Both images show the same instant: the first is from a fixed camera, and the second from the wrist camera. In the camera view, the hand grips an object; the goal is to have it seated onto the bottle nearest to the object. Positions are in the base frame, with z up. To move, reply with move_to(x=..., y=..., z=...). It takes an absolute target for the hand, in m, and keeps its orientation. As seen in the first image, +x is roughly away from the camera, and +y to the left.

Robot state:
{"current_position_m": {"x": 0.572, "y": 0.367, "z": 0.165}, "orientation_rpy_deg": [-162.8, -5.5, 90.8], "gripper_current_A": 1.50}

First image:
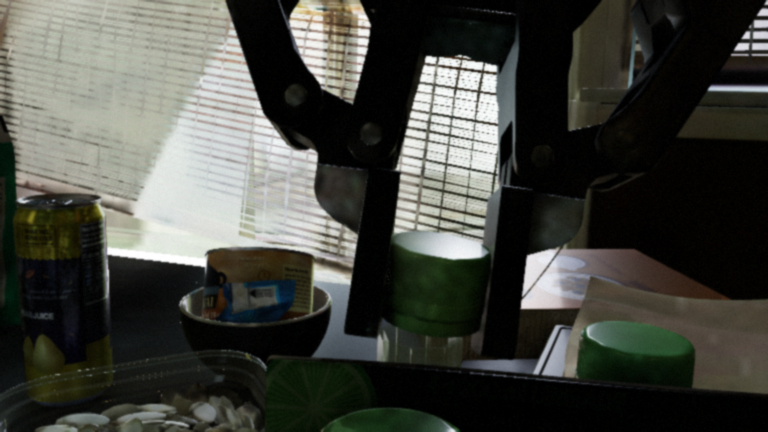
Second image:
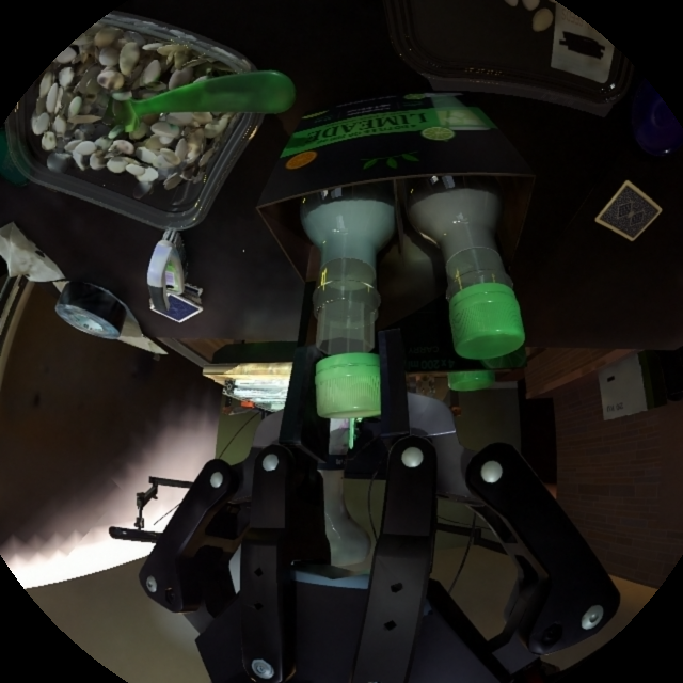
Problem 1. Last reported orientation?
[-162.8, -5.5, 90.8]

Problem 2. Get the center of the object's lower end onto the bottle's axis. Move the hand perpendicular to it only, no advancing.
move_to(x=0.574, y=0.369, z=0.165)

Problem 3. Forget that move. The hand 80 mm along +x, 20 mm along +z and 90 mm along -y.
move_to(x=0.652, y=0.277, z=0.185)
